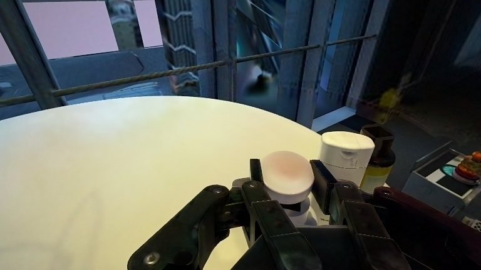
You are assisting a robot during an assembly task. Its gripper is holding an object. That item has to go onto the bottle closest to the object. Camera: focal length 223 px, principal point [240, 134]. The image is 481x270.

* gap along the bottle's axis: 24.4 mm
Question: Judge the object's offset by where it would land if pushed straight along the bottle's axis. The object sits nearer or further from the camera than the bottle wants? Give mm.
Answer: Nearer, 5.6 mm.
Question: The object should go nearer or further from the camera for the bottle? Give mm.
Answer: Further, 5.6 mm.
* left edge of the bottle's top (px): [266, 194]
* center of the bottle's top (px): [288, 198]
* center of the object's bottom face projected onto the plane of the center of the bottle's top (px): [281, 203]
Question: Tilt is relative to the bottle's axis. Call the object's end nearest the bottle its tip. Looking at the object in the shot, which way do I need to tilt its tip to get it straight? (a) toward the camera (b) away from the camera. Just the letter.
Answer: a
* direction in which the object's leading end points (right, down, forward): [0.02, 0.74, 0.67]
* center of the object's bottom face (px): [284, 180]
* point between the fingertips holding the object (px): [283, 171]
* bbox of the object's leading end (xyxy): [257, 160, 311, 204]
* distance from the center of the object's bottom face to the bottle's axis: 7.3 mm
